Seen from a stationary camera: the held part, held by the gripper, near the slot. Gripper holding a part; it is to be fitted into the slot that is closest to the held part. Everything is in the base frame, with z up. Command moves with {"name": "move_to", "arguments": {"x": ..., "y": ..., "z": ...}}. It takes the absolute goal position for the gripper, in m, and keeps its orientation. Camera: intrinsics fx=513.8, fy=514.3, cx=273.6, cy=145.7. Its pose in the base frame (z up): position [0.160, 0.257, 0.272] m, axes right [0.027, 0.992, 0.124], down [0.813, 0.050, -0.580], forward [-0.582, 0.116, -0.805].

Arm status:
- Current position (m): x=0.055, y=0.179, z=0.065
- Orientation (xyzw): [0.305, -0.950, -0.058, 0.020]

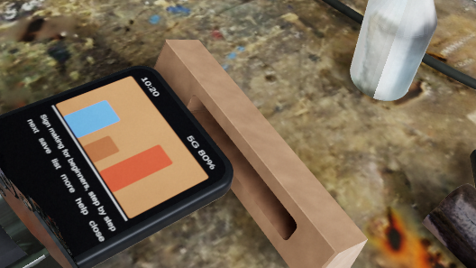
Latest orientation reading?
[0.305, -0.950, -0.058, 0.020]
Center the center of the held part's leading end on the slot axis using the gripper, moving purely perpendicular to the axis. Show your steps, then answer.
Now at x=0.055, y=0.179, z=0.065
Move by x=0.025, y=0.018, z=0.002
x: 0.055 + 0.025 = 0.080
y: 0.179 + 0.018 = 0.197
z: 0.065 + 0.002 = 0.067
=> {"name": "move_to", "arguments": {"x": 0.080, "y": 0.197, "z": 0.067}}
